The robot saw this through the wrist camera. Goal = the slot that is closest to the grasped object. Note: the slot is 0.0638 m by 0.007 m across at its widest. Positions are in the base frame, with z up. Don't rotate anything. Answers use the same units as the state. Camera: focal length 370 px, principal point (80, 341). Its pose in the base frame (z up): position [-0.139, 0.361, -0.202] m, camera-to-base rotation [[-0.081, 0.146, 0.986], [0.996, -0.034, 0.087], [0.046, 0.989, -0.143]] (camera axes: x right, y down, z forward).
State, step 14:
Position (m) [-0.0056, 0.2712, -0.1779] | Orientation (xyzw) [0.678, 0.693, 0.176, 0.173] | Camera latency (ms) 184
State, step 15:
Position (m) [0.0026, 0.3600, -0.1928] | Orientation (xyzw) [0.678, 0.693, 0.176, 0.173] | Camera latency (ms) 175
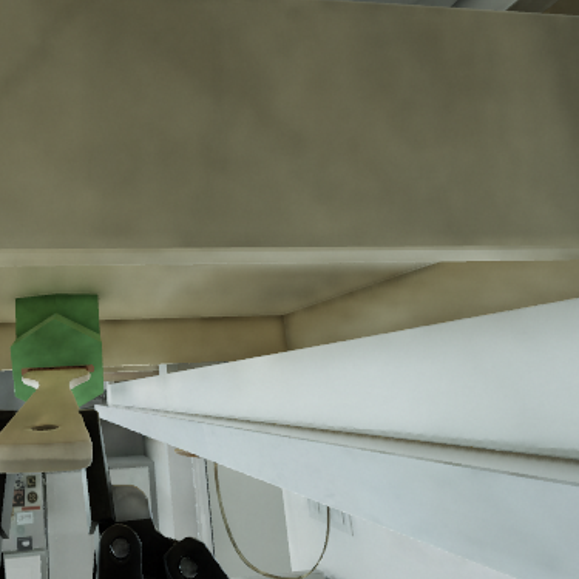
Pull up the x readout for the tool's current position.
0.0026 m
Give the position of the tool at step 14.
[-0.0056, 0.2712, -0.1779]
